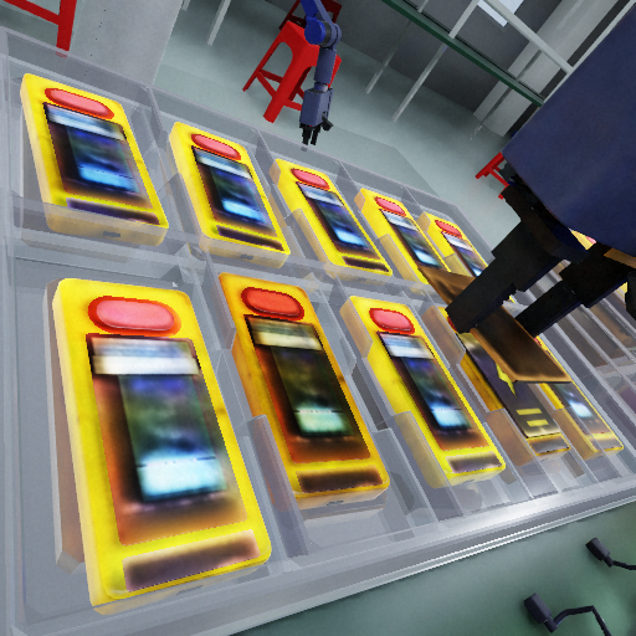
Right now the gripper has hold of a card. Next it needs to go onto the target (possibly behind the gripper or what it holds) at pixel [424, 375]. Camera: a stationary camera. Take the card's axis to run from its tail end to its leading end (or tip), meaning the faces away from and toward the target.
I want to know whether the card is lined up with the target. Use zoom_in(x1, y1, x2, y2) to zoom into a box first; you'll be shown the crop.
zoom_in(256, 190, 636, 570)
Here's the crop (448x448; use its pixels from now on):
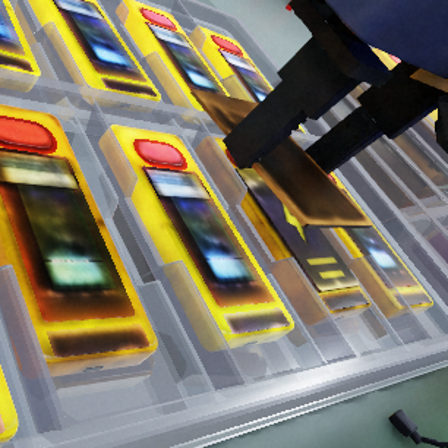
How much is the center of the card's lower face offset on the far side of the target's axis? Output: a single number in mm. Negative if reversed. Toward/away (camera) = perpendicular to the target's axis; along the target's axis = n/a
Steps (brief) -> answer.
Leading end at [276, 157], target at [198, 218]
Gap along the axis ≈ 53.7 mm
Pushed straight on, it lands at [203, 225]
Its miss has a component of 1.4 px nearer to the camera
Scale that way ≈ 0.96 px/mm
Offset = 1.4 / 0.96 = 1.5 mm
Answer: -1.5
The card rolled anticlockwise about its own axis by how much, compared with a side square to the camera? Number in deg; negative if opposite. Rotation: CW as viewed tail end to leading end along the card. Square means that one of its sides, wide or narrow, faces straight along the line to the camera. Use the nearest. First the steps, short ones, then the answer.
Across its leading end, its midline runs from [225, 99] to [339, 228]
Square to the camera, that would run from [203, 100] to [356, 219]
So it's rolled about 28° clockwise
Answer: -28
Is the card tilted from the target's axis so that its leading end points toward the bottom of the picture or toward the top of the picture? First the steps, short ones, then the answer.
Leading end at [276, 157]
10 mm back along its center line: [290, 141]
If it were straight, that would be at [292, 143]
The difference has a component of 2.3 px toward the top of the picture
At about 2.25 px/mm, that's 2.3 / 2.25 = 1.0 mm
Its tail end leans asin(1.0 / 10) = 6° that way, so its leading end points toward the bottom of the picture
Answer: Down
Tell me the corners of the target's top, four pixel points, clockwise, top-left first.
[109, 121], [179, 133], [299, 327], [226, 338]
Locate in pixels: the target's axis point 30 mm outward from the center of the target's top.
[237, 182]
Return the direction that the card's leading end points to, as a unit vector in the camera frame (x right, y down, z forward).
[-0.46, 0.73, 0.50]
